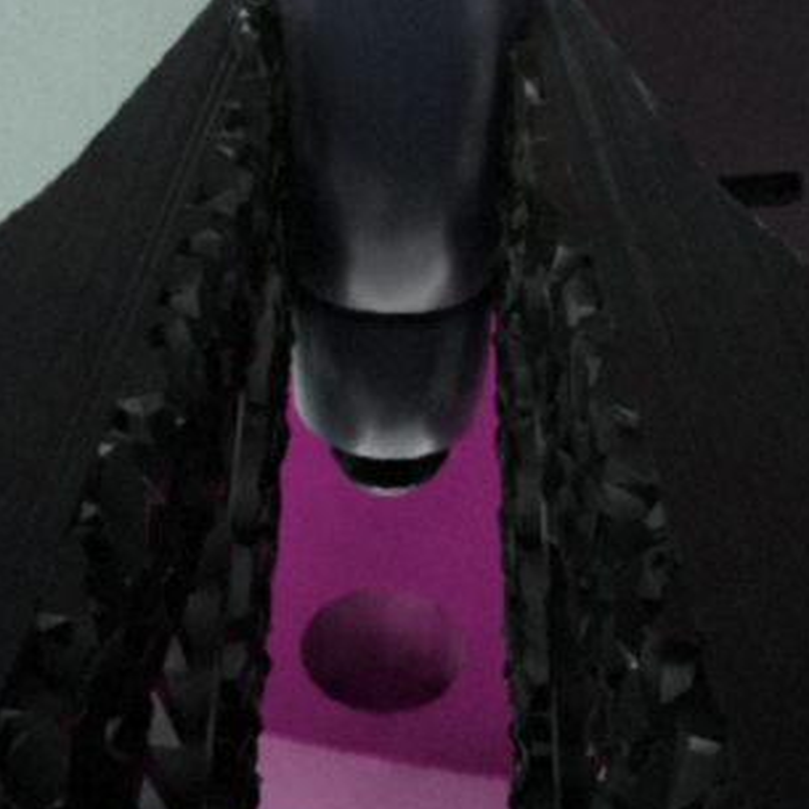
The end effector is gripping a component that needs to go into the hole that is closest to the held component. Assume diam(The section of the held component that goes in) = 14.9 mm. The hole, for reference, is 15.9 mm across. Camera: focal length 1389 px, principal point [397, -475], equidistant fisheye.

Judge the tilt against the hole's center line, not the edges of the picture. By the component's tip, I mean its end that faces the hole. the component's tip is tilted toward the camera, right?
yes

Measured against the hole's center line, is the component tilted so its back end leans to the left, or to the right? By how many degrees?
Left, 1°

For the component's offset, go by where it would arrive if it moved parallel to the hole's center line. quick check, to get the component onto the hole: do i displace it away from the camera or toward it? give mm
away from the camera, 3 mm

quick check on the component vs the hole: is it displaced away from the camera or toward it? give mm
toward the camera, 3 mm

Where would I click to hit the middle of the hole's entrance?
[383, 648]

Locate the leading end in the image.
[389, 461]

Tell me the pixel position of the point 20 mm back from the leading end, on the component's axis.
[392, 286]

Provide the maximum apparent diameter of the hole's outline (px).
167 px

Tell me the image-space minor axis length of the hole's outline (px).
124 px

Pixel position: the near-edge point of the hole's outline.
[380, 713]

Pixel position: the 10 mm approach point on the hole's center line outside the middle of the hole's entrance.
[385, 596]

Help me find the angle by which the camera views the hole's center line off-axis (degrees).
32°

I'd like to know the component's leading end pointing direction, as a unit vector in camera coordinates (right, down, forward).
[-0.01, 0.99, 0.17]

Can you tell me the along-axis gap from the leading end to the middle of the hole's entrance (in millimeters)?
35 mm

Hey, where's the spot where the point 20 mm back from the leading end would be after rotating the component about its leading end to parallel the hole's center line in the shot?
[395, 291]

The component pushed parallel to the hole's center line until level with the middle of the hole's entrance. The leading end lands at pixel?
[381, 672]

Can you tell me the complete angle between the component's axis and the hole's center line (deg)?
2°
